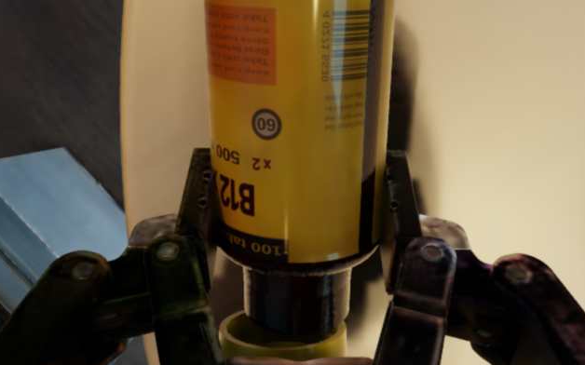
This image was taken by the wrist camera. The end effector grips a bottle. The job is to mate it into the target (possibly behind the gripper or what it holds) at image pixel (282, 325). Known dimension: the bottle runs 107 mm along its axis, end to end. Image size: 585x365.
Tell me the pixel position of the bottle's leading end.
(296, 305)

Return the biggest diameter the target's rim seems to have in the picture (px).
112 px

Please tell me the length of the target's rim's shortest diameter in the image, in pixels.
40 px

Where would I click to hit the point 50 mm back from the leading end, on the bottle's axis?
(298, 153)

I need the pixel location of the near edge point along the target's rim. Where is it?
(282, 347)

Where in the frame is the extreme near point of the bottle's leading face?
(297, 335)

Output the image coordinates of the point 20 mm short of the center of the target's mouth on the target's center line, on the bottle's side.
(282, 263)

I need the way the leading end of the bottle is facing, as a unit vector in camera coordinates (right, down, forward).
[-0.01, 0.93, 0.36]

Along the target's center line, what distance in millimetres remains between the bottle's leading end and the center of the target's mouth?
6.8 mm

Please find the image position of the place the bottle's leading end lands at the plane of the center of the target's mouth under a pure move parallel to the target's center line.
(296, 326)

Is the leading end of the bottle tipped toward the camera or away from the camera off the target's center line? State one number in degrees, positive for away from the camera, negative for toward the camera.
+13

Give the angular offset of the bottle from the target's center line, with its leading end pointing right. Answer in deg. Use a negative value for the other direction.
-1

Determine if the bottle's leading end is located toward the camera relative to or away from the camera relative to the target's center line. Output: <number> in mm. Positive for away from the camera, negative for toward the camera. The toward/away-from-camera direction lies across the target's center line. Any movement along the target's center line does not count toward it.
-0.8

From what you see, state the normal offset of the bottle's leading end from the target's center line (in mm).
4.5 mm
